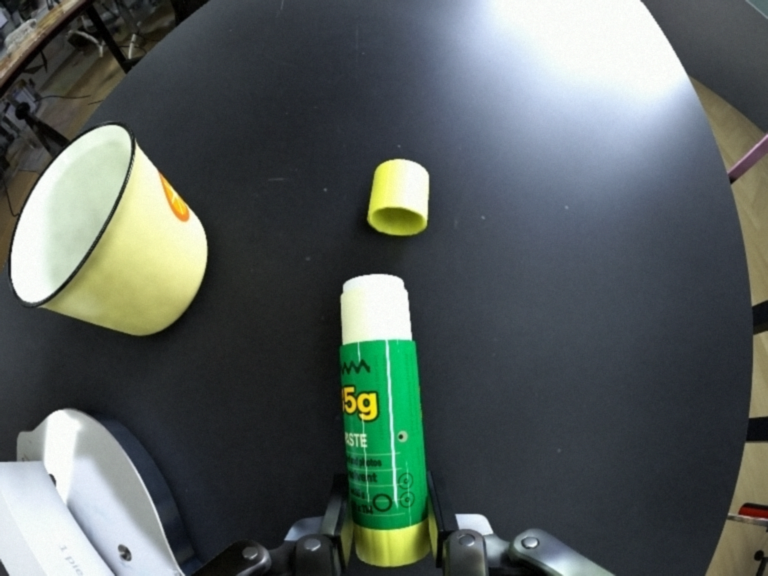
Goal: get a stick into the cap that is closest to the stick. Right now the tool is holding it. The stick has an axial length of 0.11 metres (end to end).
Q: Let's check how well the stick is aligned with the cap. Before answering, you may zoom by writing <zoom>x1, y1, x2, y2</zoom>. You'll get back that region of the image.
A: <zoom>180, 90, 620, 530</zoom>
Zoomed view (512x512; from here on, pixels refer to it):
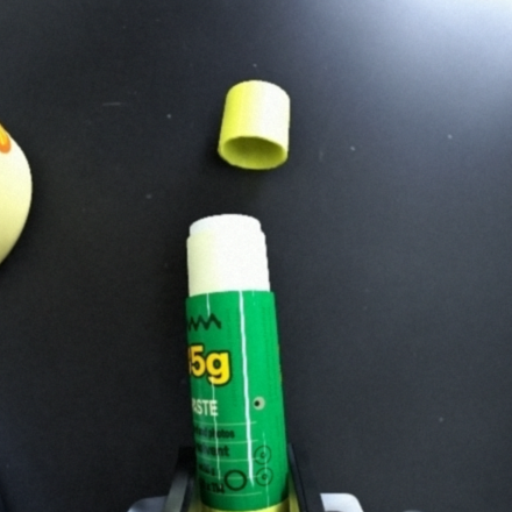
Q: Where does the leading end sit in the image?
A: (224, 225)
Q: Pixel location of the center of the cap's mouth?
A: (252, 154)
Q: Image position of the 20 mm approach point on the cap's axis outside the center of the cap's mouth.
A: (248, 196)
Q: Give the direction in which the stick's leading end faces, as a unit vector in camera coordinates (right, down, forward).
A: [-0.07, -0.95, 0.29]
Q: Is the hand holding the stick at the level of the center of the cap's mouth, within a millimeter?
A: No
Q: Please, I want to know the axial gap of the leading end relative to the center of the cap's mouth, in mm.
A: 40.3 mm
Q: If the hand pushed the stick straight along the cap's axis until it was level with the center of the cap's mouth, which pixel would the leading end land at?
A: (237, 128)
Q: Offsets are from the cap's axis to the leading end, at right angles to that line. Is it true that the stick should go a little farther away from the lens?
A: Yes
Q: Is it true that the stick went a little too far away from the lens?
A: No
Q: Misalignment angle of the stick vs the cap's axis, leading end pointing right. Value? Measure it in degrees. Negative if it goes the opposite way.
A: -10
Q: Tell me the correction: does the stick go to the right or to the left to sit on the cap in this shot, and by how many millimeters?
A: To the right, 7.4 millimeters
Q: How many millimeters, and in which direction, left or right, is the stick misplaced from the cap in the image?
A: 7.4 mm, left
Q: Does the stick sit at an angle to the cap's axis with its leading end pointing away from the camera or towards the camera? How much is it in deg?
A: Towards, 1°
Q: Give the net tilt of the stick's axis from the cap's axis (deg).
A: 10°
